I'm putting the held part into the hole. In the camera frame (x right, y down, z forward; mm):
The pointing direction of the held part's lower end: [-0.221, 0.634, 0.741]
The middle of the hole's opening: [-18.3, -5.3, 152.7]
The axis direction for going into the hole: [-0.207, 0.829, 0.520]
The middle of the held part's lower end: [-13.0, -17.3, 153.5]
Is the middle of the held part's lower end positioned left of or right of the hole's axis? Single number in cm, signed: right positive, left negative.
0.3

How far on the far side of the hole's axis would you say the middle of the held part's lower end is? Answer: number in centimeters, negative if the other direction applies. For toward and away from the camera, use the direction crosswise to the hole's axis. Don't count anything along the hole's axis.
0.7

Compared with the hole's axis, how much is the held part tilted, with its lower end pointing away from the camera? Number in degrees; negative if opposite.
17
